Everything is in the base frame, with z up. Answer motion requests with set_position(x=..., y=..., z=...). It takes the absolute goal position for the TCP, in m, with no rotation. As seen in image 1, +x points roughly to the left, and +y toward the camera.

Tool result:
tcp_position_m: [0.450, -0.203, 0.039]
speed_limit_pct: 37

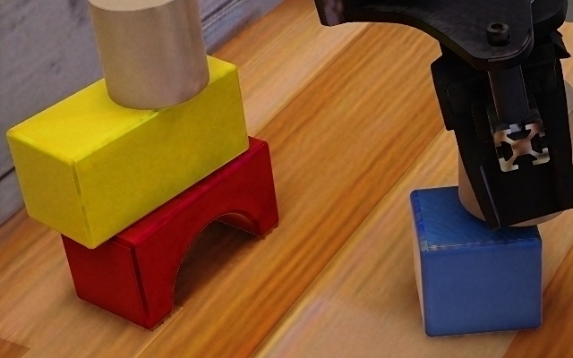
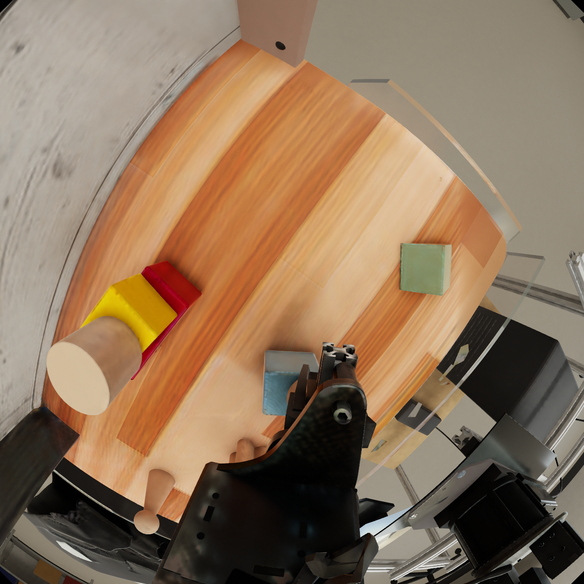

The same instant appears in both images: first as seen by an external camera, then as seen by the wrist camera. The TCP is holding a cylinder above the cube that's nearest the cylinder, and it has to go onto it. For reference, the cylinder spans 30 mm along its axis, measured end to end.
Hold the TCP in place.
set_position(x=0.450, y=-0.203, z=0.039)
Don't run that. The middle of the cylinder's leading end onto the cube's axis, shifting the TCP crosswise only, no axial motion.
set_position(x=0.461, y=-0.201, z=0.039)
